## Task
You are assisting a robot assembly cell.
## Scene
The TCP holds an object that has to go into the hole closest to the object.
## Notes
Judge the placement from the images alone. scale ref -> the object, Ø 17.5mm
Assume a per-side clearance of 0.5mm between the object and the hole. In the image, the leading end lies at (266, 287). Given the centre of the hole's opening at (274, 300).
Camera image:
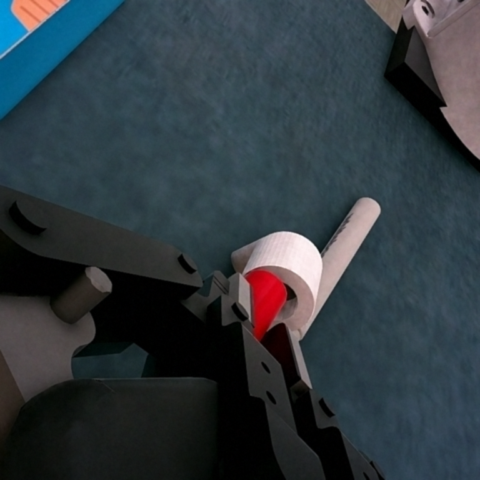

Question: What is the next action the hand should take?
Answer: Tilt the object's tail end 10.4 deg right and 10.1 deg closer to the camera, pivoting on its leading end. Move the object 4 mm right and 6 mm farther from the camera. Then guide it straight in.
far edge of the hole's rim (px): (267, 318)
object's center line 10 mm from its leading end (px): (254, 303)
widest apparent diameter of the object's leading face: 47 px
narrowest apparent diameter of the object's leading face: 33 px
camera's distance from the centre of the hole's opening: 18.5 cm
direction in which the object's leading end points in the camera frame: [0.45, -0.50, 0.74]
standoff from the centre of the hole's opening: 3 mm
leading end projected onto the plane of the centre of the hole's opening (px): (267, 283)
